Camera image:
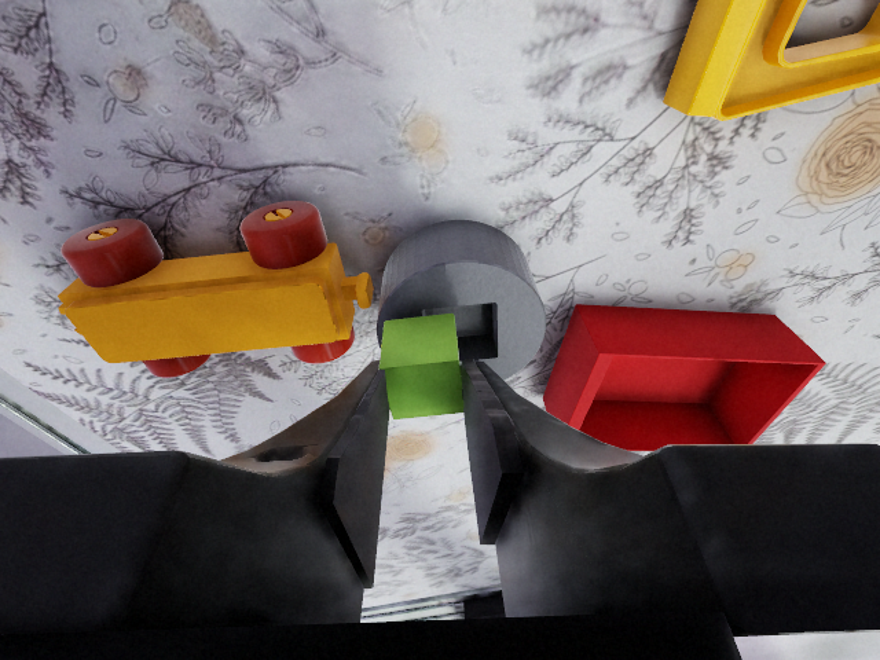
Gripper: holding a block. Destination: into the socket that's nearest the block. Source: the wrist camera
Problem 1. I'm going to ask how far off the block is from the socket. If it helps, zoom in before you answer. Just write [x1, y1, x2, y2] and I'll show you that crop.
[270, 220, 550, 500]
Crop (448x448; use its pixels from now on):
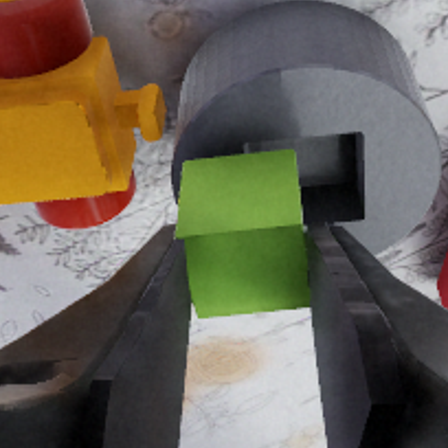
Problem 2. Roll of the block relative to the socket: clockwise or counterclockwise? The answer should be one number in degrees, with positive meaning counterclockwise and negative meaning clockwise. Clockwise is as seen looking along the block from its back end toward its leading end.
1
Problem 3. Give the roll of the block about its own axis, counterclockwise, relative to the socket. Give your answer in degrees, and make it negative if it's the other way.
1
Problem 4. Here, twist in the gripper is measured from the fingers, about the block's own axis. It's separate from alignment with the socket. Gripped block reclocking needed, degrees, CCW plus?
-7°
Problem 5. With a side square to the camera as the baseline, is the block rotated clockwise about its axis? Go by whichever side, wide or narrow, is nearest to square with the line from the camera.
no
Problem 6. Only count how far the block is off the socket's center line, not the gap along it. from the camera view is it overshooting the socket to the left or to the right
to the left
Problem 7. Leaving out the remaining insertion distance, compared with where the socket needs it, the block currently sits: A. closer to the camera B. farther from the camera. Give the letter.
A
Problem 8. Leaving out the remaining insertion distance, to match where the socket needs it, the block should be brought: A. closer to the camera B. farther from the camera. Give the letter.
B
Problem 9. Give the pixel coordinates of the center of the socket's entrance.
[306, 183]
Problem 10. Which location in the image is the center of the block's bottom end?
[245, 196]
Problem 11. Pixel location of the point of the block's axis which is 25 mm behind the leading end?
[246, 275]
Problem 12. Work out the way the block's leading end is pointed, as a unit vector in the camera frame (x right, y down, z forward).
[-0.04, -0.62, 0.78]
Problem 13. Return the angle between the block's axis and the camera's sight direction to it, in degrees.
40 degrees
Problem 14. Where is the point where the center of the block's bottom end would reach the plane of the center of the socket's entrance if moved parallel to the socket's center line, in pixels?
[245, 183]
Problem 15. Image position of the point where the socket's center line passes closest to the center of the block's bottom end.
[308, 196]
